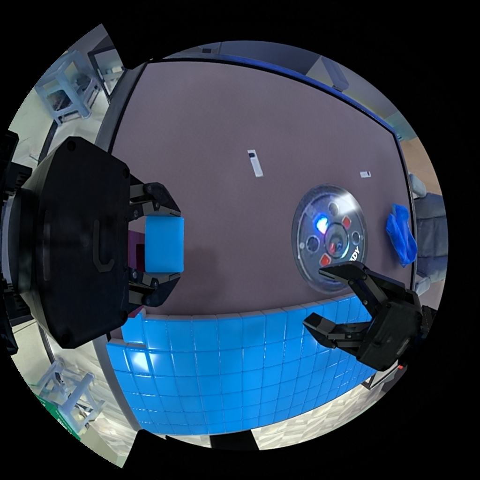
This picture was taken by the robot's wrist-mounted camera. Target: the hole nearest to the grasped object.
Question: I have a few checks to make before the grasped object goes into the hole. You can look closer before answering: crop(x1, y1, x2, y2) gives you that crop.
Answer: crop(70, 140, 260, 330)
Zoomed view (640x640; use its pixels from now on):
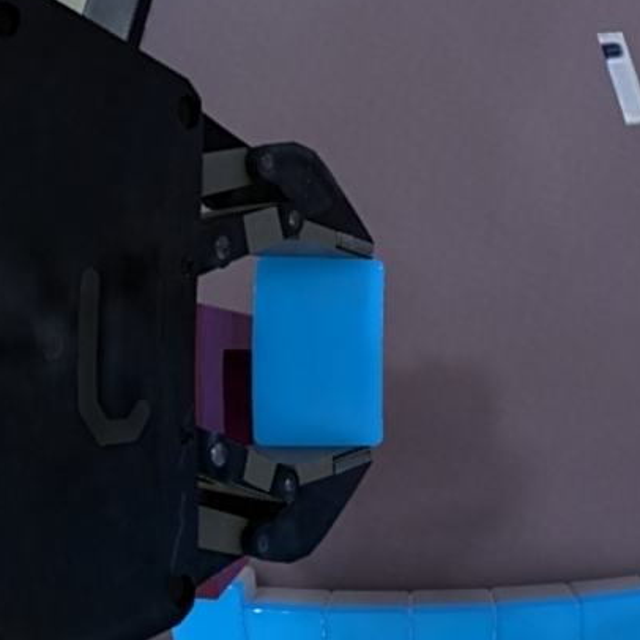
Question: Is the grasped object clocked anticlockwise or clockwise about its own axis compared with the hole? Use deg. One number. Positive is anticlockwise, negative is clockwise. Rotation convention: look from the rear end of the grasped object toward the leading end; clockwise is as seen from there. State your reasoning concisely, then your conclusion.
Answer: Across its leading end, its midline runs from (260, 438) to (262, 263)
Matched to the hole, that would run from (260, 438) to (262, 263)
So it's rolled about 0°
Answer: 0
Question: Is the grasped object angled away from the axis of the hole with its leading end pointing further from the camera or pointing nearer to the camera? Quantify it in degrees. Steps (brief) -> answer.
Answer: If it were straight, the grasped object would be seen about 74° from end-on
It's seen about 80° from end-on
Its rear end leans 80 - 74 = 6° further from the camera, so its leading end points nearer to the camera
Answer: 6 degrees nearer
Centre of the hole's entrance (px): (240, 439)
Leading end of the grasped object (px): (259, 350)
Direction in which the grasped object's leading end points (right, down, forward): [-0.94, -0.02, -0.35]
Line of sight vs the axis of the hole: 72 degrees
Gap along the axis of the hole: 7.0 mm
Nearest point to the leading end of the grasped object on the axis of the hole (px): (262, 440)
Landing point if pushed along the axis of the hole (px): (237, 350)
